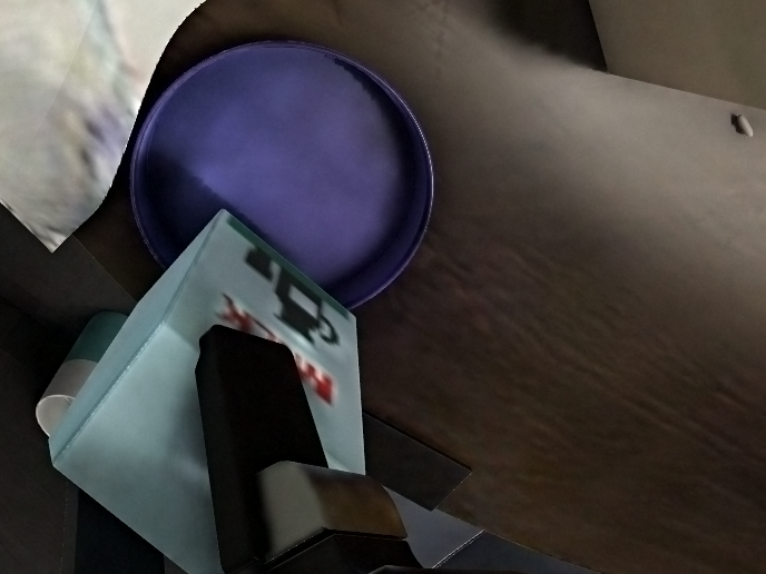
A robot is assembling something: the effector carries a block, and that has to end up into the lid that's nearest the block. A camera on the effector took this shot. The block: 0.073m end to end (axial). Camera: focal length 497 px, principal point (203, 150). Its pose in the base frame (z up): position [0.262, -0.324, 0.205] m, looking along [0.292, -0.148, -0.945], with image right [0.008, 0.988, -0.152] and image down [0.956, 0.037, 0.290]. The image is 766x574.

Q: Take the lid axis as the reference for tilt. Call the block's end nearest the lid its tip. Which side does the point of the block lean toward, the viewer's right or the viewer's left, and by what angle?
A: The viewer's right, 7°

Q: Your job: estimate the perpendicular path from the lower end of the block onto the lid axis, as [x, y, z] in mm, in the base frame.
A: [-33.4, 9.2, 0.0]

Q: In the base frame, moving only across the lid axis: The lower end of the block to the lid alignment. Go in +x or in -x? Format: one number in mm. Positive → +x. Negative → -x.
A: -33

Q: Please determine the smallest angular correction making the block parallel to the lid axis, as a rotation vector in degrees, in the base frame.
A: [-7, -2, 0]

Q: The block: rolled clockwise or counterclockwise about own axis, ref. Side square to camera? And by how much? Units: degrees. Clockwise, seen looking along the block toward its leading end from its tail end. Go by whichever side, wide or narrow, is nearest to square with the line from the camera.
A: clockwise, 23°

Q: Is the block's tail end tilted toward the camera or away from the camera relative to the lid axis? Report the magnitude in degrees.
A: away, 2°

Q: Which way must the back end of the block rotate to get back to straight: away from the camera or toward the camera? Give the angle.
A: Toward the camera, 2°

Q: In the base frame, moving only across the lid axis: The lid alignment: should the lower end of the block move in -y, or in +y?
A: +y

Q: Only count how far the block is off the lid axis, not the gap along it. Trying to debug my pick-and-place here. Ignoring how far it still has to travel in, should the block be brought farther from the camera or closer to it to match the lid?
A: Closer

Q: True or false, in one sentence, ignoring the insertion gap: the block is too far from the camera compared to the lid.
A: True, it is too far from the camera.
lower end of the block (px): (240, 309)
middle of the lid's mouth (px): (274, 195)
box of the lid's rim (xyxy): [133, 47, 428, 319]
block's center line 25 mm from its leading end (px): (221, 366)
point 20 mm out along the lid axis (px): (273, 222)
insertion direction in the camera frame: [0.15, -0.29, 0.94]
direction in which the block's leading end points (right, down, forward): [0.27, -0.31, 0.91]
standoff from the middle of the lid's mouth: 13 mm
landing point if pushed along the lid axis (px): (243, 286)
